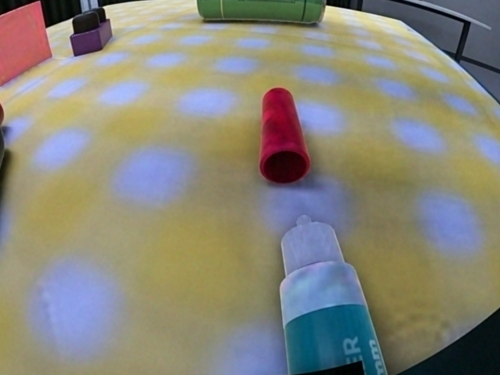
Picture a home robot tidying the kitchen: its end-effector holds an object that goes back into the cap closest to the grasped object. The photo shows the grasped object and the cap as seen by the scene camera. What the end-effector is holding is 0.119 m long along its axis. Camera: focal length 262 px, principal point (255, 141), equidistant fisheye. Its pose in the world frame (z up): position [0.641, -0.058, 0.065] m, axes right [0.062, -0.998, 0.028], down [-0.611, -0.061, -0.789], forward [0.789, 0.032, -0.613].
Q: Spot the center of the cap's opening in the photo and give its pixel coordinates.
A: (285, 167)
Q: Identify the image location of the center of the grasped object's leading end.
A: (302, 217)
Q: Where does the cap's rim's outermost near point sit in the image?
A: (282, 151)
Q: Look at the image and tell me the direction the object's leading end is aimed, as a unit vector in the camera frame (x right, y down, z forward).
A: [-0.05, -0.50, 0.86]
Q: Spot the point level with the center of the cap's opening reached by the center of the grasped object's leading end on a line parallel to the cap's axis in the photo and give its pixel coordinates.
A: (293, 156)
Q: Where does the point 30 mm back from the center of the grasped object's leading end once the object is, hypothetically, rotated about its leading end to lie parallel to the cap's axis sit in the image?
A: (316, 340)
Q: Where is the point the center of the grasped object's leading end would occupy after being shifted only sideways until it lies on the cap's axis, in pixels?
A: (291, 227)
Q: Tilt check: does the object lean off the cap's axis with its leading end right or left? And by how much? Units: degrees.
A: Left, 5 deg
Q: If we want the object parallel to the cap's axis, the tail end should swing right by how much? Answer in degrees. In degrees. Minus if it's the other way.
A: -5
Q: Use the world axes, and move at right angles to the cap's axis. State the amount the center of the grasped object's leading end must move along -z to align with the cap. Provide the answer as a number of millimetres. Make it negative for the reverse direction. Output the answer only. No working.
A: 4.9
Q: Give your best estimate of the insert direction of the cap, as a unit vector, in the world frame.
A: [1.00, 0.05, 0.00]
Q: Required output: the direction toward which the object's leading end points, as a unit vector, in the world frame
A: [0.99, 0.11, -0.13]
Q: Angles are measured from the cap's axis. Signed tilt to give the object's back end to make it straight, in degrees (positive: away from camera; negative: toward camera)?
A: +7°
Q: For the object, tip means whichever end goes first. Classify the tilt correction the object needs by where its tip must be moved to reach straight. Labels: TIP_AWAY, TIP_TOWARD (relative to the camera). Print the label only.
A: TIP_TOWARD
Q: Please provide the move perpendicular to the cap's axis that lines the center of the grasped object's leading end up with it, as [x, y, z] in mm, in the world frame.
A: [-0.1, 2.2, -4.9]
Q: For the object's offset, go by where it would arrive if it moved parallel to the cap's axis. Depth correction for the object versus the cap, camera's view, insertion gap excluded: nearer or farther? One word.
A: farther
